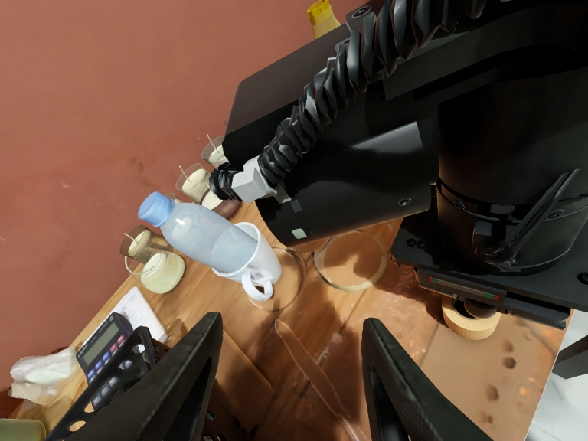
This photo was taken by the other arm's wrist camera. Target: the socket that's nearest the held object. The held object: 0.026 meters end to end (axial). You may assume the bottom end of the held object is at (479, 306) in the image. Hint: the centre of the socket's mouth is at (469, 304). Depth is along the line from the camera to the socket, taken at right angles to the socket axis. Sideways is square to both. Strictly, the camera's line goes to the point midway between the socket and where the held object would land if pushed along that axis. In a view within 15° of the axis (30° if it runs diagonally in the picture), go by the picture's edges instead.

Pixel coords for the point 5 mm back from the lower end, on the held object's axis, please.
(480, 304)
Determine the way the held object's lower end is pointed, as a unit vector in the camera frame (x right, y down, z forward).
[0.40, 0.65, 0.65]
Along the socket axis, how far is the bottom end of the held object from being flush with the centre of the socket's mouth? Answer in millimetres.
Unclear at this size: roughly 0 to 23 mm. A closer look would settle it.
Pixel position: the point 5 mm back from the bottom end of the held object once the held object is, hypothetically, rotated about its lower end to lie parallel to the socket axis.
(480, 304)
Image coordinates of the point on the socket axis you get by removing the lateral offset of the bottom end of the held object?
(469, 303)
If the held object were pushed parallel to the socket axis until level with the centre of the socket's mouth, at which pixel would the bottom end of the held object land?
(479, 307)
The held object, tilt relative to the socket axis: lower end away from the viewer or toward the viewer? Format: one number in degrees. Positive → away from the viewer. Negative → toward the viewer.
-8.2
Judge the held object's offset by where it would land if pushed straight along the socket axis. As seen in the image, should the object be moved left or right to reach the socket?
Left
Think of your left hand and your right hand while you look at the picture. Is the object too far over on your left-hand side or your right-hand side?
It's too far over on the right-hand side.
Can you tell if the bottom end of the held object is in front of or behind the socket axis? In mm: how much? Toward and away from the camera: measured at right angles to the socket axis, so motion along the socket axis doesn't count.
In front, 0.1 mm
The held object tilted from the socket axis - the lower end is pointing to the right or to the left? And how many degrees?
Left, 0.8°
